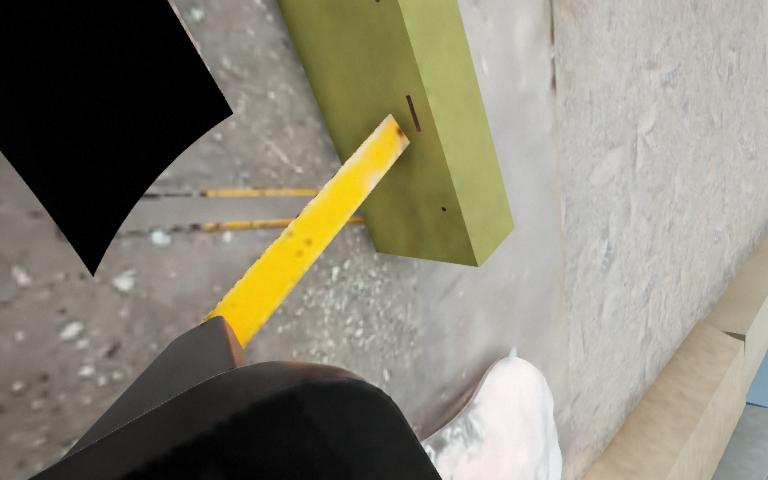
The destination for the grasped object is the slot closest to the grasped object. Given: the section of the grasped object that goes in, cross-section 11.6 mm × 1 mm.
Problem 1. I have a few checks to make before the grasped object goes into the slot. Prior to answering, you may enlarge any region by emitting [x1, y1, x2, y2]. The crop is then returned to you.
[280, 50, 440, 210]
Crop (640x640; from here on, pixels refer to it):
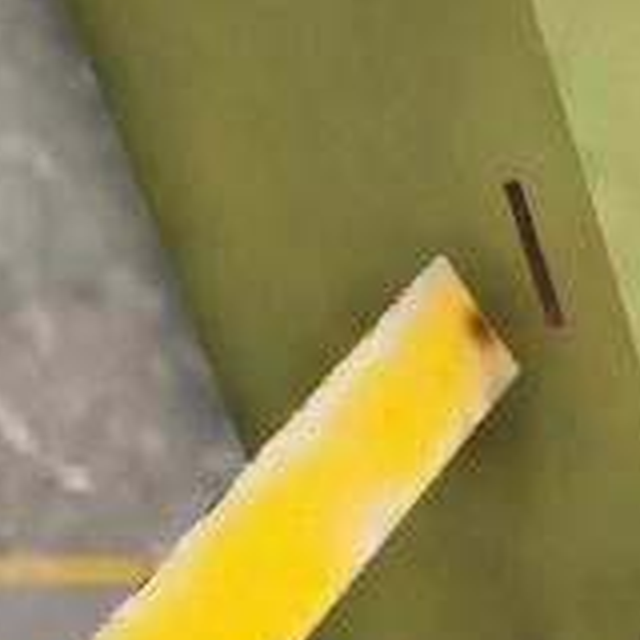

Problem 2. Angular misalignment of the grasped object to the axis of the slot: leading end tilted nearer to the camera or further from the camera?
further

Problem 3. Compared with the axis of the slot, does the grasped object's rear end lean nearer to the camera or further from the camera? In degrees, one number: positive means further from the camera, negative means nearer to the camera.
-8

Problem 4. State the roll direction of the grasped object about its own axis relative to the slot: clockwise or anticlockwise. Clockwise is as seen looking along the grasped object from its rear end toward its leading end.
anticlockwise

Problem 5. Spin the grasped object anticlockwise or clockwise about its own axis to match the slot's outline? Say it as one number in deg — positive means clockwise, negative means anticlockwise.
14

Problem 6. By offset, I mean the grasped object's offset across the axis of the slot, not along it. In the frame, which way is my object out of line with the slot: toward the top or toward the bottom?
bottom

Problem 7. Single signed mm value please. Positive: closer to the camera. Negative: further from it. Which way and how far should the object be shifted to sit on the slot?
6

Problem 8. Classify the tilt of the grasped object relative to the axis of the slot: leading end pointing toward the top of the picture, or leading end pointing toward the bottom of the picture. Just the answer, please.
up

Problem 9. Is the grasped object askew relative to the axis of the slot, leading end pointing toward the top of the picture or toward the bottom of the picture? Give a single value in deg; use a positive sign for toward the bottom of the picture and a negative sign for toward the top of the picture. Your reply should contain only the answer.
-9
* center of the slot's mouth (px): x=534, y=255
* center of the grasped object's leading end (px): x=479, y=314
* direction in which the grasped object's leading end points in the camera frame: [0.43, -0.63, 0.64]
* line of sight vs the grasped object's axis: 40 deg
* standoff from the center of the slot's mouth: 3 mm
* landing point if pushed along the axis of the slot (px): x=500, y=299
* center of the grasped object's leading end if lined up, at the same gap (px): x=513, y=270
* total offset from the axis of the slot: 6 mm
